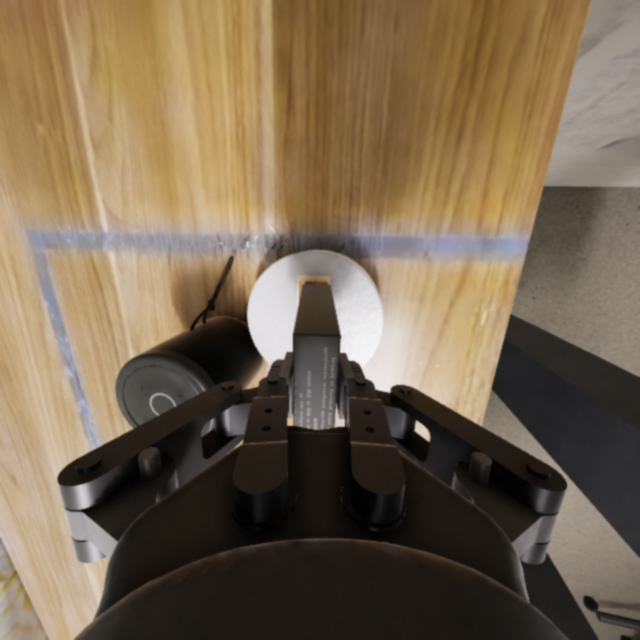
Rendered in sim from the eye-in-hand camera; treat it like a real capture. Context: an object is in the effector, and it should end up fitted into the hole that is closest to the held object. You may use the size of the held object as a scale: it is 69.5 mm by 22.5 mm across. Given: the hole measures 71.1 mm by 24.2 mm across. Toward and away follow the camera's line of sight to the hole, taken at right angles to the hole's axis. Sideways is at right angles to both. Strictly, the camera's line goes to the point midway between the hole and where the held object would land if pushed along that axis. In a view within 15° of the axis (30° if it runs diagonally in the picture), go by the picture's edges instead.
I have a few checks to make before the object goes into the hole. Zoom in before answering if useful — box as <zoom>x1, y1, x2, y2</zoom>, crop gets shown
<zoom>170, 200, 390, 420</zoom>
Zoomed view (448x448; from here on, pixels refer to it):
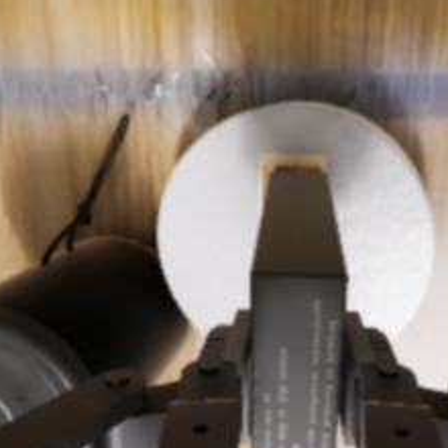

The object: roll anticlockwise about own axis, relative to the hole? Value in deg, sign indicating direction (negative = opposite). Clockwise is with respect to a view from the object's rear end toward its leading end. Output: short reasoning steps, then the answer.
Across its leading end, its midline runs from (268, 253) to (323, 254)
Matched to the hole, that would run from (268, 254) to (323, 254)
So it's rolled about 1° clockwise
Final answer: -1

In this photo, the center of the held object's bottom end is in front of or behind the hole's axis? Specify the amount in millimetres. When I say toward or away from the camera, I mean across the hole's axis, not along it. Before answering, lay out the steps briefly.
Leading end at (296, 254), hole at (291, 250)
Gap along the axis ≈ 5.3 mm
Pushed straight in, it lands at (298, 250)
Its miss has a component of 3.4 px toward the viewer
Scale that way ≈ 2.23 px/mm
Offset = 3.4 / 2.23 = 1.5 mm
Final answer: in front, 1.5 mm

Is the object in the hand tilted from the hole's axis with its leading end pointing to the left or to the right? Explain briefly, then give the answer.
Leading end at (296, 254)
50 mm back along its center line: (295, 315)
If it were straight, that would be at (270, 301)
The difference has a component of 28.8 px to the right
At about 3.1 px/mm, that's 28.8 / 3.1 = 9.3 mm
Its rear end leans asin(9.3 / 50) = 11° that way, so its leading end points to the left
Final answer: left
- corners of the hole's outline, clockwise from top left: (262, 164), (321, 167), (317, 329), (263, 324)
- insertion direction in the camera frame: [0.15, -0.29, 0.95]
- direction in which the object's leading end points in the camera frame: [-0.01, -0.38, 0.93]
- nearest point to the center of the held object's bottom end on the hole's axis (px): (289, 254)
